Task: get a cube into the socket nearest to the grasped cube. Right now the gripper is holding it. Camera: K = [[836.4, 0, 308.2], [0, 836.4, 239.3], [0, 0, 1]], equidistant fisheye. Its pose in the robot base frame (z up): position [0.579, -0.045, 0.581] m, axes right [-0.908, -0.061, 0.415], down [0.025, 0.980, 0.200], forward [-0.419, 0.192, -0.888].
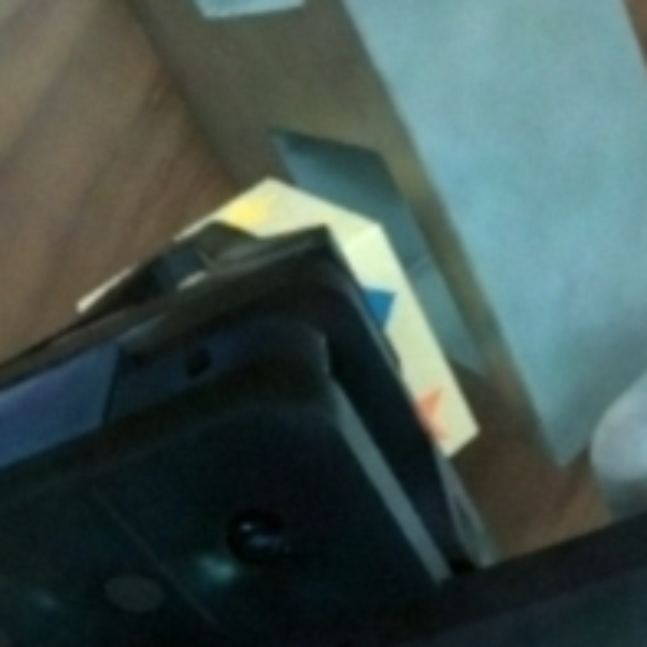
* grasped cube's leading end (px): [371, 297]
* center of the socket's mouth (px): [370, 244]
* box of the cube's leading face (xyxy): [270, 176, 482, 432]
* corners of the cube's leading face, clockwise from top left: [270, 176], [382, 222], [482, 432], [363, 348]
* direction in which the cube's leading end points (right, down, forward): [0.80, -0.55, 0.23]
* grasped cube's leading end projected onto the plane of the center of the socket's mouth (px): [392, 281]

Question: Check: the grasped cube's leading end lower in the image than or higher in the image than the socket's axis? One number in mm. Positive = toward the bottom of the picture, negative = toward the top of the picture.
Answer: +9

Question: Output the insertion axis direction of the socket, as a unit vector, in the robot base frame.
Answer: [-0.84, -0.55, 0.00]

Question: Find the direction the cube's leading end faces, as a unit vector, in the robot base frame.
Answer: [-0.84, -0.54, 0.02]

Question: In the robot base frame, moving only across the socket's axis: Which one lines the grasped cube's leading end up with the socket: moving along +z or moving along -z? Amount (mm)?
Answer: -z, 2 mm

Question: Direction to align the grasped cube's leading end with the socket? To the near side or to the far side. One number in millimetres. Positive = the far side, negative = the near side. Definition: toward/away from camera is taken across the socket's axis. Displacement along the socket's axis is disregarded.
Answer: -3

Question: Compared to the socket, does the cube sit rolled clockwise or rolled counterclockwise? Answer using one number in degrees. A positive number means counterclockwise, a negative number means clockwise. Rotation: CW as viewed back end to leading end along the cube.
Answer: -1
